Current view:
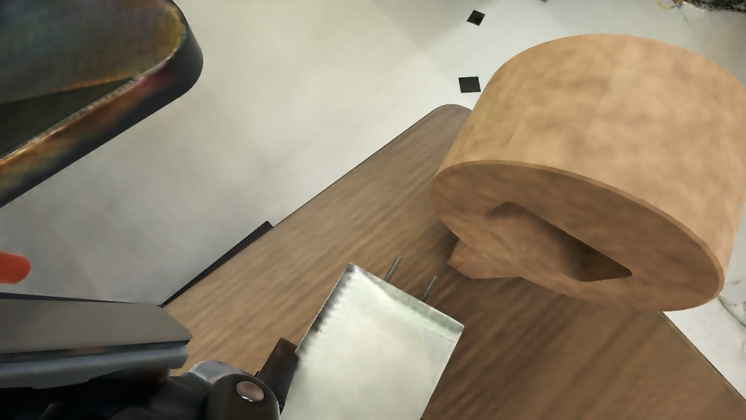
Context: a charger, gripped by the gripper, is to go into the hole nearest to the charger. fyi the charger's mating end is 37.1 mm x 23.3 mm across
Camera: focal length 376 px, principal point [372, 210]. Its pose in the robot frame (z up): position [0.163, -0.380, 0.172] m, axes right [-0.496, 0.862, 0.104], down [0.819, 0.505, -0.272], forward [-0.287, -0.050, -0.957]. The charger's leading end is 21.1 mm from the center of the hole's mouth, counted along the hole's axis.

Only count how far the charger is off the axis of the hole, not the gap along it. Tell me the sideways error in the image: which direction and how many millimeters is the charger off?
Left, 30.2 mm
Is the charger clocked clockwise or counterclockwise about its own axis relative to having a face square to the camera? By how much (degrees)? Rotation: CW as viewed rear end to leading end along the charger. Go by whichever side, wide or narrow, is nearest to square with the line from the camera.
clockwise, 7°
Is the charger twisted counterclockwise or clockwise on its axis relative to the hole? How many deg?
counterclockwise, 1°
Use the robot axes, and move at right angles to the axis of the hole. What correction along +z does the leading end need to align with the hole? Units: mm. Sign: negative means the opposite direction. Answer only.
14.4
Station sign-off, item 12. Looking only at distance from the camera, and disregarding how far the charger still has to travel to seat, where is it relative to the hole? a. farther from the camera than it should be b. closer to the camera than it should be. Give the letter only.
a
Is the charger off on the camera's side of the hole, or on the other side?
the other side
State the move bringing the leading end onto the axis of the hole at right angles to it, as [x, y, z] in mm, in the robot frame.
[0.0, 27.4, 14.4]
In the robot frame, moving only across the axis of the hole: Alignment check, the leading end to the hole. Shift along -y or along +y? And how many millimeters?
+y, 27.4 mm
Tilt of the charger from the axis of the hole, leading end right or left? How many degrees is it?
right, 1°
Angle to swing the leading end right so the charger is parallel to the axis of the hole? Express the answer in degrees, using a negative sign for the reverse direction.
-1
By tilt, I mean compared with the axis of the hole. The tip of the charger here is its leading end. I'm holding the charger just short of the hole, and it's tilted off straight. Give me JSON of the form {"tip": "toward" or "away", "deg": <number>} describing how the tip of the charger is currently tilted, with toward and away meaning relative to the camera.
{"tip": "toward", "deg": 4}
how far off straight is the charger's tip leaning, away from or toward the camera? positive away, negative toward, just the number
-4°
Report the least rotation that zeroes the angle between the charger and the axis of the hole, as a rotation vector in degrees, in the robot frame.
[0, -4, 0]
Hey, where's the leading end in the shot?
[417, 266]
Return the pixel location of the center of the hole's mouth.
[547, 245]
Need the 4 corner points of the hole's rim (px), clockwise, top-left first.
[473, 220], [508, 198], [640, 275], [578, 282]
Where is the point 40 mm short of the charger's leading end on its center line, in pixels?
[350, 389]
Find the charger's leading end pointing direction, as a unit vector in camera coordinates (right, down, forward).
[0.50, -0.84, 0.21]
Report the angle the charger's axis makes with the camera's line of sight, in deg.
82°
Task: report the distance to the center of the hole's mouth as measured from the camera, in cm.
11.7 cm
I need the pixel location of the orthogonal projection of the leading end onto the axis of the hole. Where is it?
[518, 312]
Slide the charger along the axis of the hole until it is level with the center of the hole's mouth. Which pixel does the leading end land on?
[447, 210]
